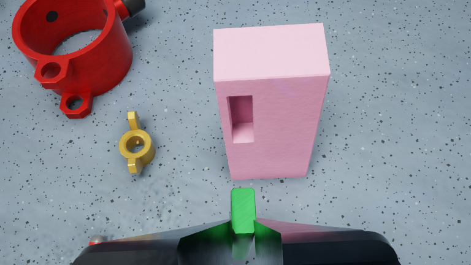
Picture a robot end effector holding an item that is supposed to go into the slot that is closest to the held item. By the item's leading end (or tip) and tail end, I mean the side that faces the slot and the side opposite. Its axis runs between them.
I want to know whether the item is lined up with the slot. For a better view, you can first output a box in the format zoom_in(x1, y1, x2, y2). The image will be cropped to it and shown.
zoom_in(120, 5, 380, 265)
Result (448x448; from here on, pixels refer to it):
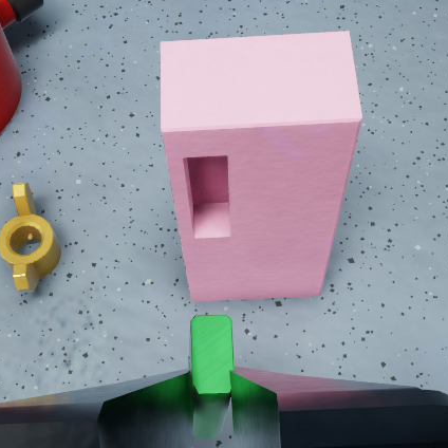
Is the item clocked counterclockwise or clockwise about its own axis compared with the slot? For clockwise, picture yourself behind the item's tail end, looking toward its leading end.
Clockwise
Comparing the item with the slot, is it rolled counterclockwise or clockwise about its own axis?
Clockwise
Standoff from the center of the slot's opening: 43.3 mm
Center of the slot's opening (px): (209, 201)
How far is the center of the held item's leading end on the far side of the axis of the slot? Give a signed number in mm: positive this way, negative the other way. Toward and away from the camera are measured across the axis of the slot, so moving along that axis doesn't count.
1.2
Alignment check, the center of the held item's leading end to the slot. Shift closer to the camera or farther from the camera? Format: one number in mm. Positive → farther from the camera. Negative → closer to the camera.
-1.2
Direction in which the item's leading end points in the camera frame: [-0.03, -0.89, 0.46]
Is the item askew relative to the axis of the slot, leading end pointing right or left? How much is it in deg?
0°
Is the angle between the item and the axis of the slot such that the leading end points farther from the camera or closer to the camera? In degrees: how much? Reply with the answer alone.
0°
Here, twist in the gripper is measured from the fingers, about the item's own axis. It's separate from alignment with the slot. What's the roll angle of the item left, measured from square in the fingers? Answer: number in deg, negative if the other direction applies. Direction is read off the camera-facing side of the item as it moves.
-6
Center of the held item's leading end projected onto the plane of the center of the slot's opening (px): (202, 203)
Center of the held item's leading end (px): (207, 344)
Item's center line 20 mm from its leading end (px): (209, 419)
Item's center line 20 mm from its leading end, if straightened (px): (209, 419)
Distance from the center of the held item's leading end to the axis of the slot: 2.3 mm
